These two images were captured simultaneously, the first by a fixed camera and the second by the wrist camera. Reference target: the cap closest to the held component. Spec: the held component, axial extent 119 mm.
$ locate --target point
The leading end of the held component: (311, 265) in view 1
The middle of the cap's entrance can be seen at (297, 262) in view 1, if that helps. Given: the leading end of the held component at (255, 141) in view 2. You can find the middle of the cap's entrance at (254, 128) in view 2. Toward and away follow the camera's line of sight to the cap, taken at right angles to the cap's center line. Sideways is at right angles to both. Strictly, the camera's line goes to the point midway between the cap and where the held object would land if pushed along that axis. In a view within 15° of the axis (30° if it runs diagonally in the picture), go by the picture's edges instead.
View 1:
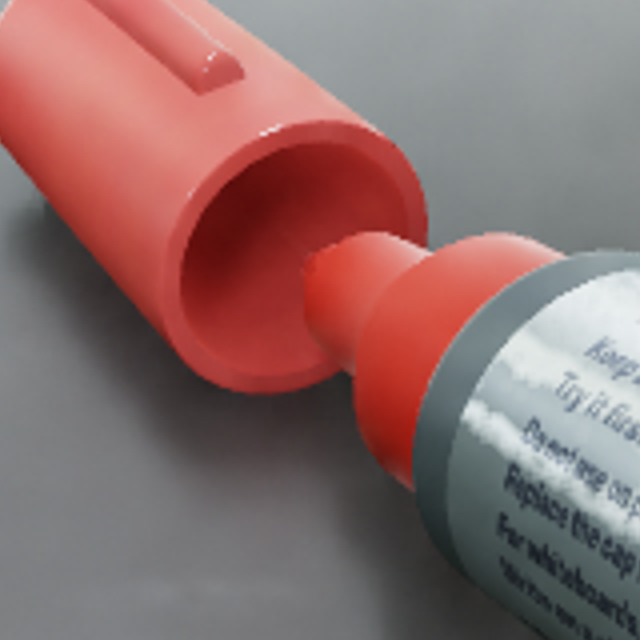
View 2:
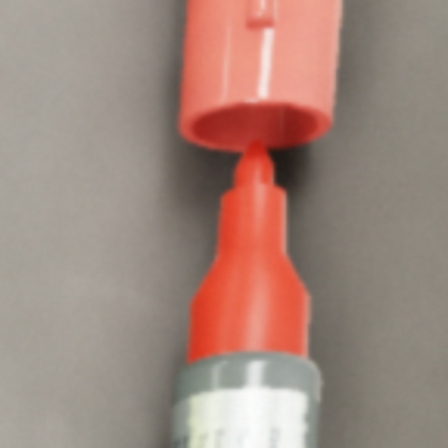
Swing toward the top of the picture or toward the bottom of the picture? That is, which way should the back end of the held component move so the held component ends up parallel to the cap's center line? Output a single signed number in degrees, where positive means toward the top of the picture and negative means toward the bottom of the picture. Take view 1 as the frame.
-6
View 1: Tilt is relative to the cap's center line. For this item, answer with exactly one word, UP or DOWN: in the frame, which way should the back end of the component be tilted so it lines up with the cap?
DOWN
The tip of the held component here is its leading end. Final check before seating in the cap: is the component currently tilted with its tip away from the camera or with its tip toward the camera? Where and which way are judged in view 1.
It is tilted with its tip 5° away from the camera.
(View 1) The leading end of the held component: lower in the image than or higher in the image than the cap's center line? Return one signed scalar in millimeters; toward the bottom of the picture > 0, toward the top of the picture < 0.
-0.5
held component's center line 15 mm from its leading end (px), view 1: (441, 346)
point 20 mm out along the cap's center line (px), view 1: (463, 421)
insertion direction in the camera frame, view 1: [-0.38, -0.52, 0.76]
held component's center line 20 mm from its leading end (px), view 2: (248, 317)
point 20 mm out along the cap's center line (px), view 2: (240, 310)
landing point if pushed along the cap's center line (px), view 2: (256, 126)
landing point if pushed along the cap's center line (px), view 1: (300, 254)
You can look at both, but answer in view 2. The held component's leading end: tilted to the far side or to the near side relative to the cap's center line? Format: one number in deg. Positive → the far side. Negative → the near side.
8
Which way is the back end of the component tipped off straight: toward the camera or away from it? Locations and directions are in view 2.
The back end is tipped toward the camera.
